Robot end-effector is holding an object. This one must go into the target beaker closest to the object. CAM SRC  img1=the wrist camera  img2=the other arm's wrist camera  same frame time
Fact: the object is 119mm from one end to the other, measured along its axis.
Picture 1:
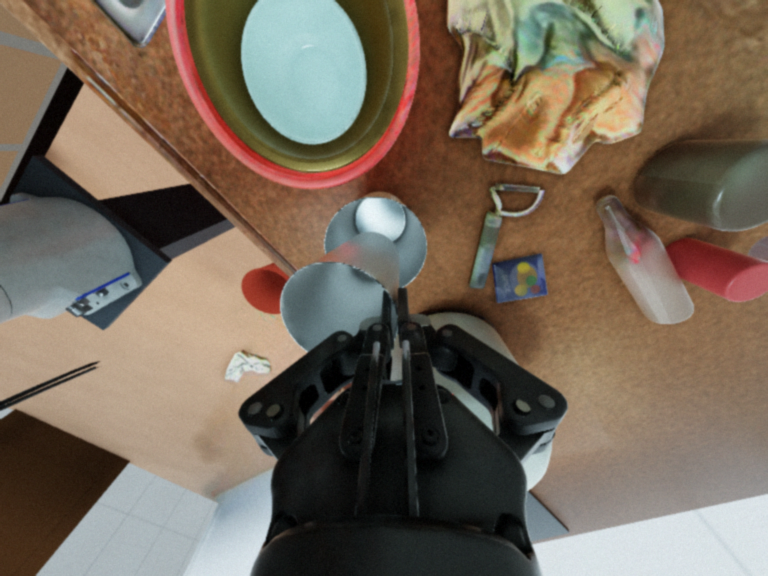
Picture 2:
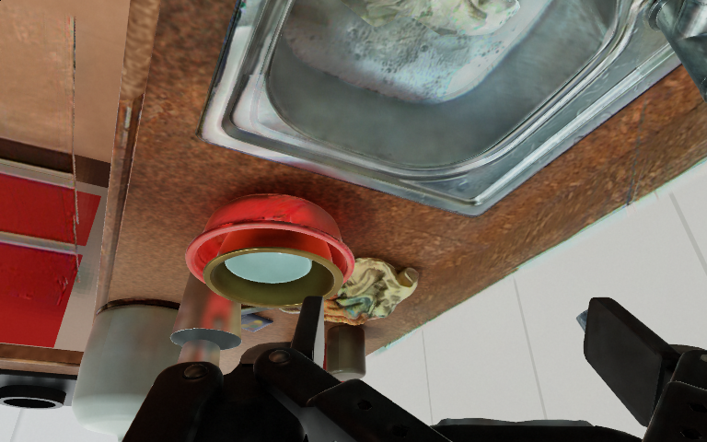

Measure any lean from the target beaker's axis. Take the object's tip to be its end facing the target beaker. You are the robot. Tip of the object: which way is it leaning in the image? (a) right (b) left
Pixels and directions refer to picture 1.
a
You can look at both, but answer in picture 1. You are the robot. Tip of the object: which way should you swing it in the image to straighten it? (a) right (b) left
b
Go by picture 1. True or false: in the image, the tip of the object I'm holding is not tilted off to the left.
True
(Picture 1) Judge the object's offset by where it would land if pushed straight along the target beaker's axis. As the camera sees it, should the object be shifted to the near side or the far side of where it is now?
the near side
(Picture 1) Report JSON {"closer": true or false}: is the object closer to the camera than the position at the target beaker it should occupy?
{"closer": false}
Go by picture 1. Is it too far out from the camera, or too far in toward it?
Too far out from the camera, 5.1 mm.
